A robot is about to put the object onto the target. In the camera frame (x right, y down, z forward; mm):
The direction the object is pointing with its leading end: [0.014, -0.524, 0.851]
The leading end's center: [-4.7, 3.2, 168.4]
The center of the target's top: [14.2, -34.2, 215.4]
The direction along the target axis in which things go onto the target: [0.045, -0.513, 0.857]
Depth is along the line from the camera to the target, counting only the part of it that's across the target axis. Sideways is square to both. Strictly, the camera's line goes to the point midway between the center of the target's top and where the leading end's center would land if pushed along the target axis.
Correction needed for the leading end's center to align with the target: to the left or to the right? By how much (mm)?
Right, 15.9 mm

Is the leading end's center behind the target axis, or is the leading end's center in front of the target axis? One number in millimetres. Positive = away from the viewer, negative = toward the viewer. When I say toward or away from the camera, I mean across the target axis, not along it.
8.5

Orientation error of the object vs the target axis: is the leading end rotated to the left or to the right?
Left

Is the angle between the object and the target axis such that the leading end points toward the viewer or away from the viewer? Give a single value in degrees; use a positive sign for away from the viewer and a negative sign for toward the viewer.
-0.7
